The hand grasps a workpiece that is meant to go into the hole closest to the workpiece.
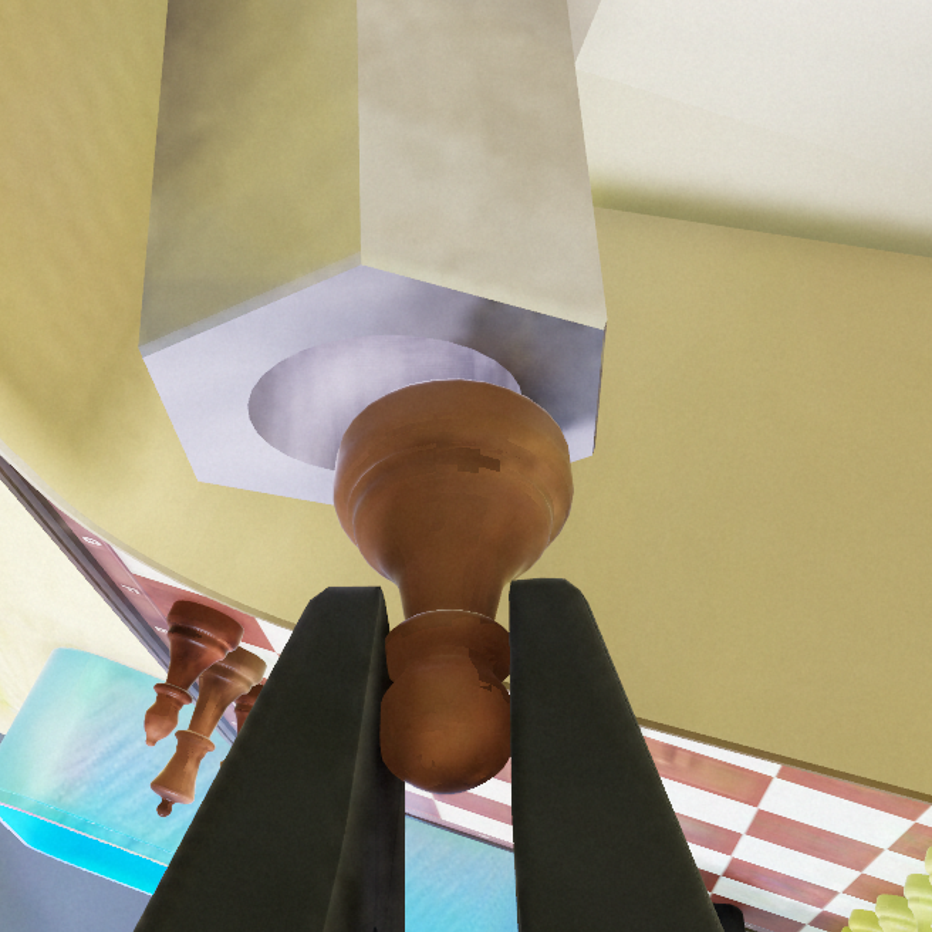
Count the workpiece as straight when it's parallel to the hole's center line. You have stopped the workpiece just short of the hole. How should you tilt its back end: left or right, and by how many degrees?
Right, 3°

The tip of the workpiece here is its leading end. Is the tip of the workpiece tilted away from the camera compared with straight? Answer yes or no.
yes

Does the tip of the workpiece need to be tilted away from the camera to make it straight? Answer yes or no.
no

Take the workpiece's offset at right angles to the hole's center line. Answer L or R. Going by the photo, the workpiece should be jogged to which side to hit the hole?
L
